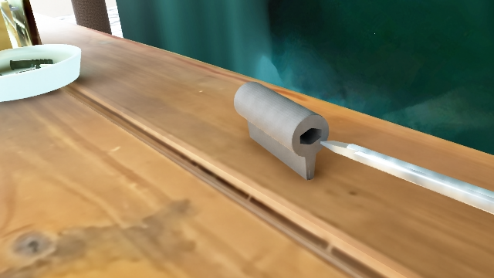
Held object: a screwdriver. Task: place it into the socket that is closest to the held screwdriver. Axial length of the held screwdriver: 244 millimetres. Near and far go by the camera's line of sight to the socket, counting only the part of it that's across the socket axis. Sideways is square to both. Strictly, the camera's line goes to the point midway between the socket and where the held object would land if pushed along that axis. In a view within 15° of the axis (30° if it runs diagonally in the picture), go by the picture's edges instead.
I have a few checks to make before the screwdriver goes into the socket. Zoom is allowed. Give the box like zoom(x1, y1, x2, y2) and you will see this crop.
zoom(290, 100, 390, 200)
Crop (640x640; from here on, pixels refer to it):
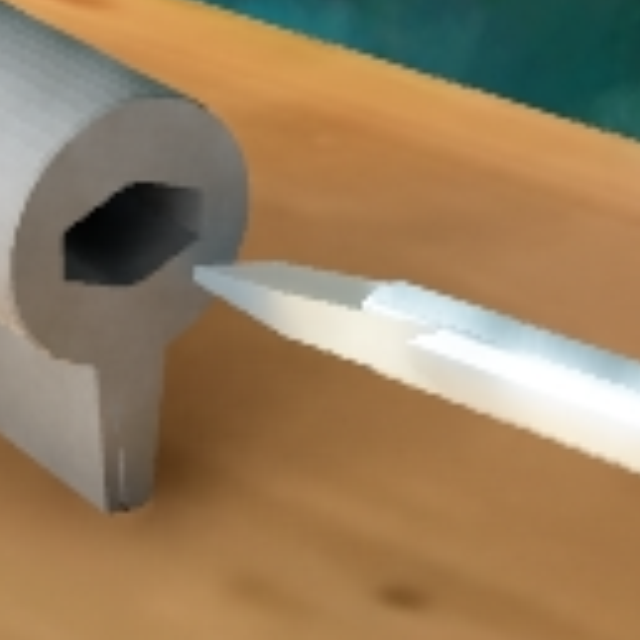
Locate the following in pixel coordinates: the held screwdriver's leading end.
[235, 270]
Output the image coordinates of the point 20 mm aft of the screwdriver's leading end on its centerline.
[430, 341]
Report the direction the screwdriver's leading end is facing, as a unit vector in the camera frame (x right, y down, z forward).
[-0.44, -0.22, 0.87]
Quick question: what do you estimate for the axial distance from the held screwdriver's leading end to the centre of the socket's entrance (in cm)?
0.03 cm
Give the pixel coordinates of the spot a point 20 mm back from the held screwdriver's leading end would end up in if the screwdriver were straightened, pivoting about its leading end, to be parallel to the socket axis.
[432, 387]
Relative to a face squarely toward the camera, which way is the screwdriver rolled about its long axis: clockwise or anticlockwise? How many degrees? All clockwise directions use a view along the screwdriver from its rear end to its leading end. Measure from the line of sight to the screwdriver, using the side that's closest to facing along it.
Anticlockwise, 19 deg
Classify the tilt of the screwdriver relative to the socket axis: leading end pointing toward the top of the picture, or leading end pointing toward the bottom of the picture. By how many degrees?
Down, 7 deg
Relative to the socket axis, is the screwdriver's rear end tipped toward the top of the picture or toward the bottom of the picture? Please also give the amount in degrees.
Up, 7 deg
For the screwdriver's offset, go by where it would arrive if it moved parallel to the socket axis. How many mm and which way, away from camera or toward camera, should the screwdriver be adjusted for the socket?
9.7 mm toward the camera.
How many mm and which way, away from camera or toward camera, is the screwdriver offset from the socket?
9.7 mm away from the camera.
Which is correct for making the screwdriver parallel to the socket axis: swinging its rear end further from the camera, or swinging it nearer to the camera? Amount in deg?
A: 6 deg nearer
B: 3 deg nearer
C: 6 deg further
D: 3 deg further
C
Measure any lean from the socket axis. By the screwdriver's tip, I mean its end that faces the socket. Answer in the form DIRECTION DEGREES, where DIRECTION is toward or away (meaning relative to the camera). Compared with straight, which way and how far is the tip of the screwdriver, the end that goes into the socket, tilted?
away 6
